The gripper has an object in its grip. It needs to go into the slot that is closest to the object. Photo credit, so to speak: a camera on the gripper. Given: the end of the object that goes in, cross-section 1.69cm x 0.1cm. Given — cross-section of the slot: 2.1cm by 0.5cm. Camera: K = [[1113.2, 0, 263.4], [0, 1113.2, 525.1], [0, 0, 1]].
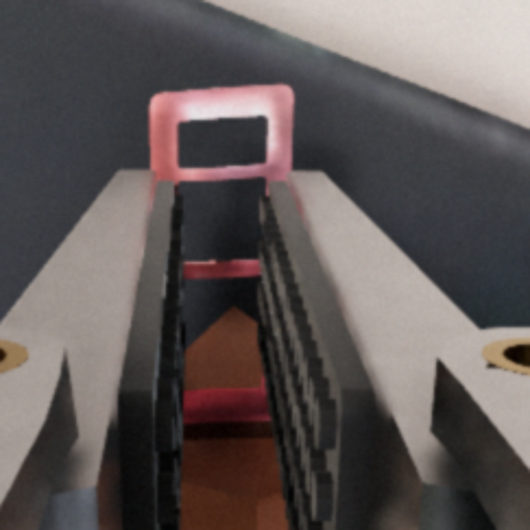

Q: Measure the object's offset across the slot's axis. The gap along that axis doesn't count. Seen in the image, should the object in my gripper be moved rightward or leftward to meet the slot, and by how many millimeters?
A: Rightward, 3.8 mm

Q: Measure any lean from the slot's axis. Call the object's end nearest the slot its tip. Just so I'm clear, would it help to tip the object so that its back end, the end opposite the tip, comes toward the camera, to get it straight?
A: Yes

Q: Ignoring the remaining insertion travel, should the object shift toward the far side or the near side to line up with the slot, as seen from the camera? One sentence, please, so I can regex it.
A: It should shift toward the far side.

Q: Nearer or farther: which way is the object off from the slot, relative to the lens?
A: Nearer
